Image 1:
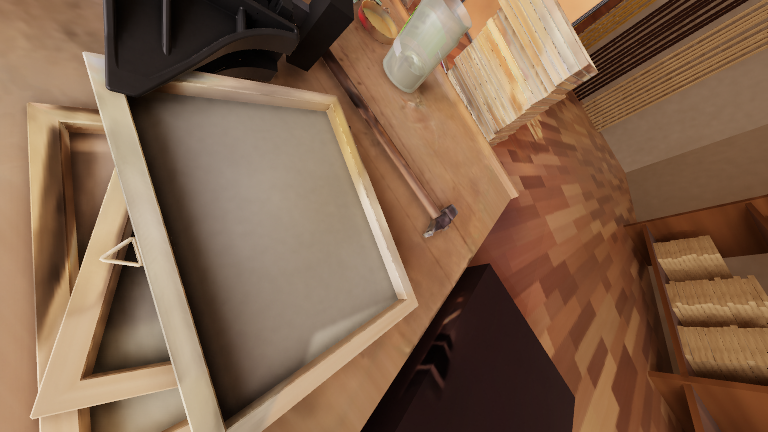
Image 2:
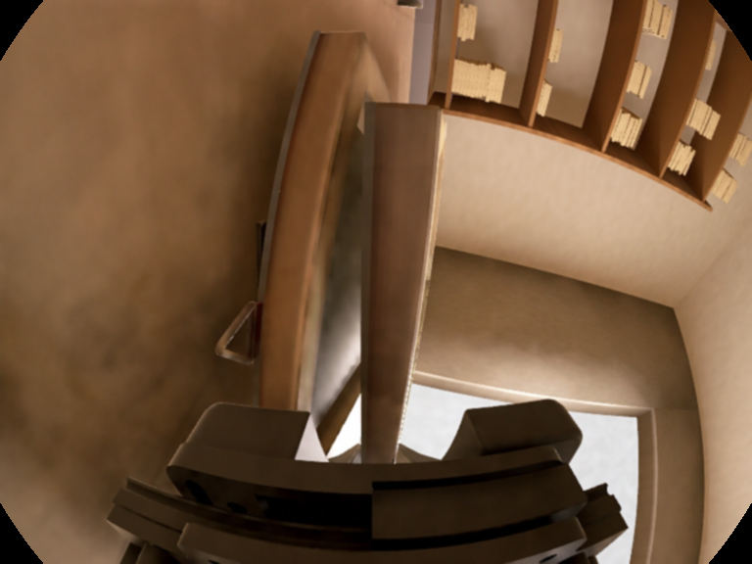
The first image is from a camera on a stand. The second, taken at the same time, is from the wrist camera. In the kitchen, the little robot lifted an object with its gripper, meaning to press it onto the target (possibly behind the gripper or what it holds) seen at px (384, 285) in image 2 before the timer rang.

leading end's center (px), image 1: (281, 220)
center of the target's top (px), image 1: (262, 206)
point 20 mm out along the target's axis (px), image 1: (267, 196)
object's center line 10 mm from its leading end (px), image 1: (285, 216)
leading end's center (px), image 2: (408, 266)
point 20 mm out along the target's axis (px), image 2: (417, 292)
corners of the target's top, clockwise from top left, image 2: (364, 26), (421, 183), (388, 346), (290, 534)
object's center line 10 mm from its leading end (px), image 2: (424, 268)
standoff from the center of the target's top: 11 mm
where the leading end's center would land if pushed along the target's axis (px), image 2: (391, 262)
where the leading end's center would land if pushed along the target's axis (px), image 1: (278, 224)
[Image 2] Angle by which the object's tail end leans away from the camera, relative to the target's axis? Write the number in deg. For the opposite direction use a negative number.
0
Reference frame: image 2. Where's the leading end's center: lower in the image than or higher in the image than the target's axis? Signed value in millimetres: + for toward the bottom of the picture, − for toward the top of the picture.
-14
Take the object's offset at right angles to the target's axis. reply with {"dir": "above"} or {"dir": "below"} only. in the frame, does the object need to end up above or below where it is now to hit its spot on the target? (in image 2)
{"dir": "below"}
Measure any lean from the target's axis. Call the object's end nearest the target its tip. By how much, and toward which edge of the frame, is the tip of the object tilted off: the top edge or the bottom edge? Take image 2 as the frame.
4° toward the bottom edge
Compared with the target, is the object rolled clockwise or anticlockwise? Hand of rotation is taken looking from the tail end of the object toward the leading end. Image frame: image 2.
anticlockwise
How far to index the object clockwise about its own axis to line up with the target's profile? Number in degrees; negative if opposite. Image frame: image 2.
21
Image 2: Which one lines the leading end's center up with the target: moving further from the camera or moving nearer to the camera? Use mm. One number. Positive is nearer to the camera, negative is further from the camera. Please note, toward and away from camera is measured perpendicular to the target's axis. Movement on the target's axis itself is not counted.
11
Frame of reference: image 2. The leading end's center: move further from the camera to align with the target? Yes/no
no
